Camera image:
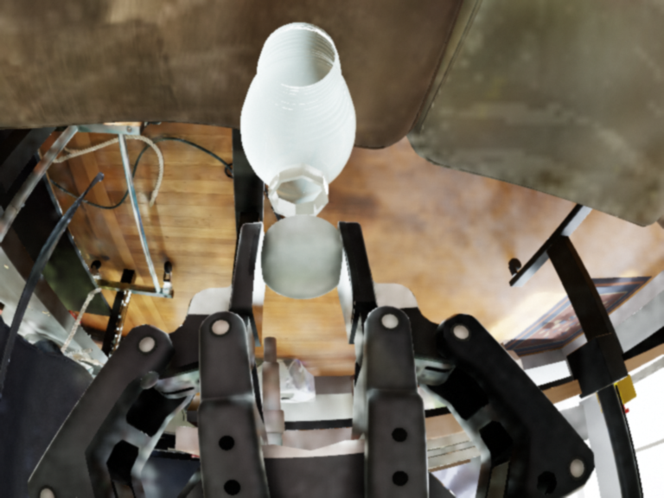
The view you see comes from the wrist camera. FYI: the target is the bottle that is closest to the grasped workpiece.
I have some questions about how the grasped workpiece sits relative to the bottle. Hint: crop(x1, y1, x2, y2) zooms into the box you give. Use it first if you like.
crop(180, 110, 360, 290)
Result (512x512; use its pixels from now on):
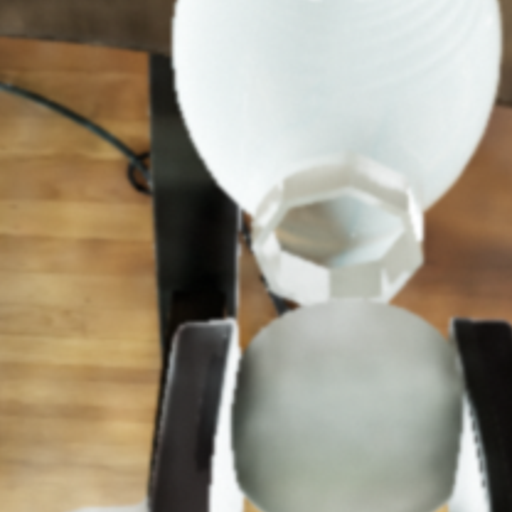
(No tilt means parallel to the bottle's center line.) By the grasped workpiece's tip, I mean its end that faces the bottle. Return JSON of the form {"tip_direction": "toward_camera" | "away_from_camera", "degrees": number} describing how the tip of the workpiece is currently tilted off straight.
{"tip_direction": "away_from_camera", "degrees": 13}
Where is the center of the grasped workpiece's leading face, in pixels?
[348, 396]
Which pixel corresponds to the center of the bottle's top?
[338, 254]
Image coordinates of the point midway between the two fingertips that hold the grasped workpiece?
[347, 378]
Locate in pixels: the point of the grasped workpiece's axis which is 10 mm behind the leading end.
[350, 448]
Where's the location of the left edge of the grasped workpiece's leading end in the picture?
[232, 400]
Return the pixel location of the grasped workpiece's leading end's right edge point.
[465, 392]
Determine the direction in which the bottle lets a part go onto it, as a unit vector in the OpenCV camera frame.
[-0.09, -0.78, 0.62]
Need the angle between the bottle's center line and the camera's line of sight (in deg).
43
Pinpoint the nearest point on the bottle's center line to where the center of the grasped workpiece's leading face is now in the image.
[342, 388]
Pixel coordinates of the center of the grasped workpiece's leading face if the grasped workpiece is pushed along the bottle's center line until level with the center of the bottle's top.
[343, 262]
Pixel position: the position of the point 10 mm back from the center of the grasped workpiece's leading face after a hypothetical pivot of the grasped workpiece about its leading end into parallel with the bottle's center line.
[351, 461]
